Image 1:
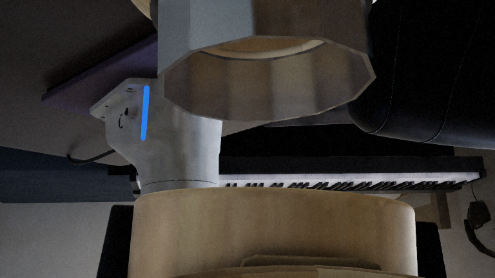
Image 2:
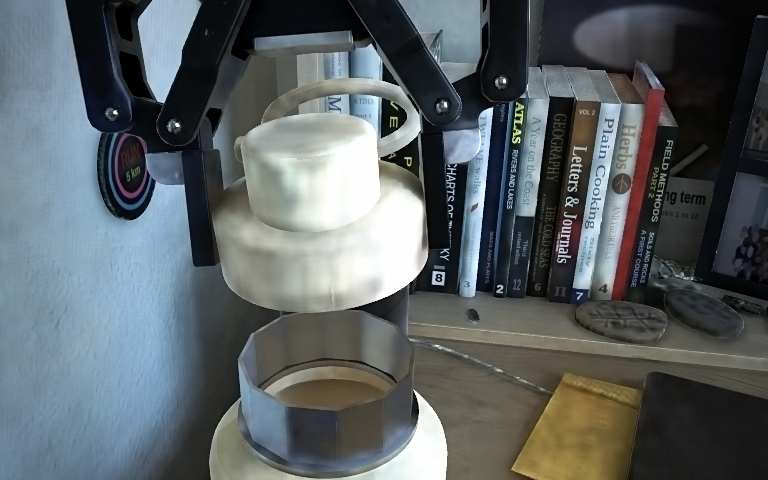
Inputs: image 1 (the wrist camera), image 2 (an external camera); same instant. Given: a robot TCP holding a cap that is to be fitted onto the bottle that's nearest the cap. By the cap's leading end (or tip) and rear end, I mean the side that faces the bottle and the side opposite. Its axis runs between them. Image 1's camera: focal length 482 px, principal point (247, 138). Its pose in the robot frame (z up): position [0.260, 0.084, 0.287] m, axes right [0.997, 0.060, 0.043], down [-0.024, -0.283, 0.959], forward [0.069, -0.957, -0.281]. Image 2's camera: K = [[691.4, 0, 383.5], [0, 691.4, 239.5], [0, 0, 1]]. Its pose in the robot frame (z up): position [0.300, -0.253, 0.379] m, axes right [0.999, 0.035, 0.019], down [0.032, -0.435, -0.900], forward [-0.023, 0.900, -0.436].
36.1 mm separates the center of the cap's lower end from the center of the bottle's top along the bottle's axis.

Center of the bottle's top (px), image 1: (266, 87)
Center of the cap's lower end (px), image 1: (272, 207)
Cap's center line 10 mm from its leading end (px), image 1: (271, 246)
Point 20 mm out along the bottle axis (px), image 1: (269, 153)
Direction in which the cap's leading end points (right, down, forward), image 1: [0.04, -0.97, 0.25]
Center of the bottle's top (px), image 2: (328, 353)
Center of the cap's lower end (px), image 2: (326, 257)
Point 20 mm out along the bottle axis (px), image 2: (327, 305)
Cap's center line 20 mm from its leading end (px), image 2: (320, 204)
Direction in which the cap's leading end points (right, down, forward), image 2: [0.06, 0.88, 0.47]
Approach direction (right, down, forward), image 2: [-0.02, 0.90, 0.44]
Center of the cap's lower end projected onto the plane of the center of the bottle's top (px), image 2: (328, 344)
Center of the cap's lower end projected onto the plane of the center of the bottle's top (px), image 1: (264, 79)

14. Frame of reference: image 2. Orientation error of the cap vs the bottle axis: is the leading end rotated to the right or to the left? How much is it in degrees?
5 degrees right

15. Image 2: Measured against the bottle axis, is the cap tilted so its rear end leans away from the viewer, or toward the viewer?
Toward

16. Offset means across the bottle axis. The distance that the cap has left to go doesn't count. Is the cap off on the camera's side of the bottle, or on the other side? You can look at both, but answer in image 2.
the other side

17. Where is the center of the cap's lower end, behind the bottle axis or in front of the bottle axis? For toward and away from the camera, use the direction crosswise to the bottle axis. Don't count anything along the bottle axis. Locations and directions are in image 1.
In front

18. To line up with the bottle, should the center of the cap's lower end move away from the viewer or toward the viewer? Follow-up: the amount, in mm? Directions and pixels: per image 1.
5.8 mm away
